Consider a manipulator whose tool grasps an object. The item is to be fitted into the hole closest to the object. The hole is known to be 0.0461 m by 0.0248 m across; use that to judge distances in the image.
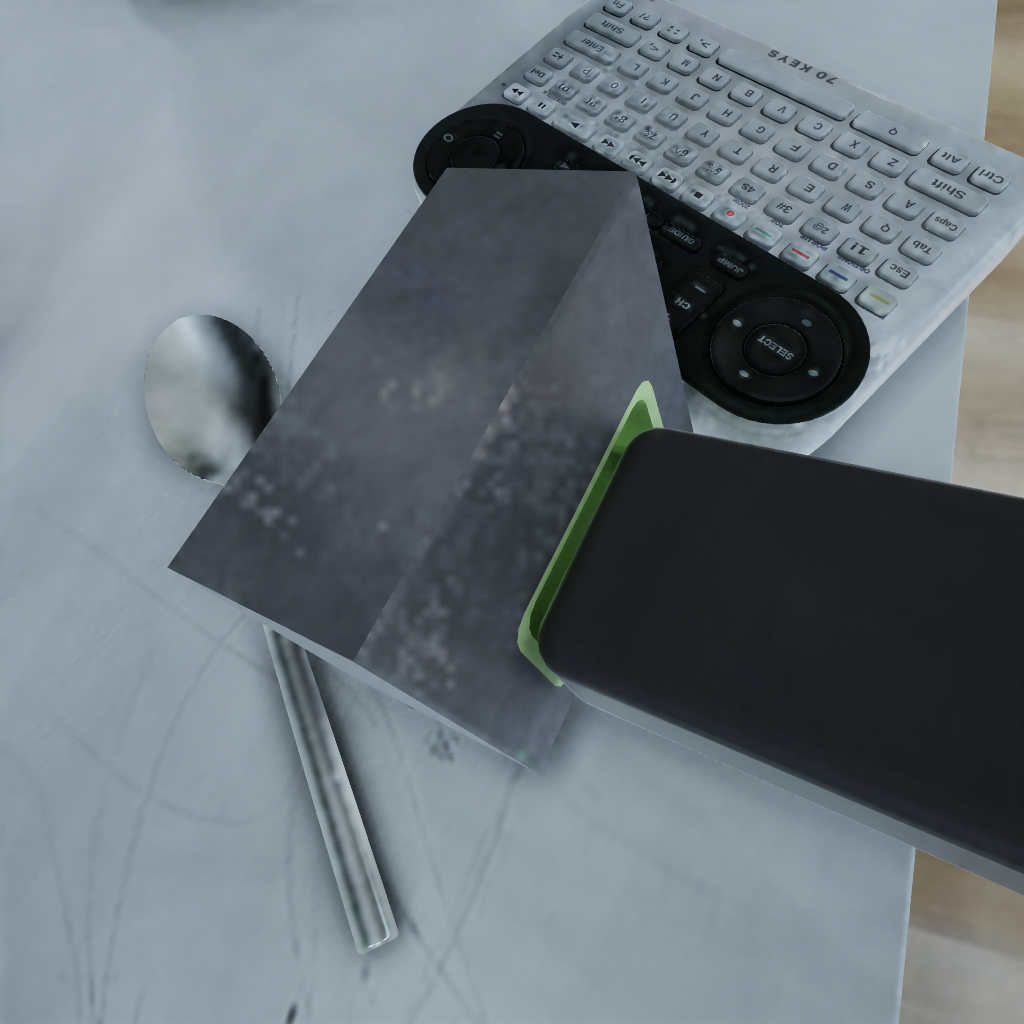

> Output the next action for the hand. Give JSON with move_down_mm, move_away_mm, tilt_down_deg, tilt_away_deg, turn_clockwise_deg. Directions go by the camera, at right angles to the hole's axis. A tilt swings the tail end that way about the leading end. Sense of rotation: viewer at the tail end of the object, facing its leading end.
{"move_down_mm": -3.9, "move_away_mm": 2.0, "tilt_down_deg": 1, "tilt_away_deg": 1, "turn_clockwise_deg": 0}

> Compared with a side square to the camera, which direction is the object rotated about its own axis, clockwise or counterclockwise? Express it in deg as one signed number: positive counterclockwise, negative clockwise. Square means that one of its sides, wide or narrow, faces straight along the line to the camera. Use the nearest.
-20
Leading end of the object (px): [598, 556]
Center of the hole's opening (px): [603, 535]
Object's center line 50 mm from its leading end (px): [920, 657]
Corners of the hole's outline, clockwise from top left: [641, 389], [664, 466], [567, 674], [523, 626]
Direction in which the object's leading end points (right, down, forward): [-0.82, -0.25, 0.51]
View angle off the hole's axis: 68 degrees

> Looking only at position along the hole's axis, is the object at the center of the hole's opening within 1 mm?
Yes
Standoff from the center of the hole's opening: 1 mm
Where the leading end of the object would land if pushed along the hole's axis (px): [593, 555]
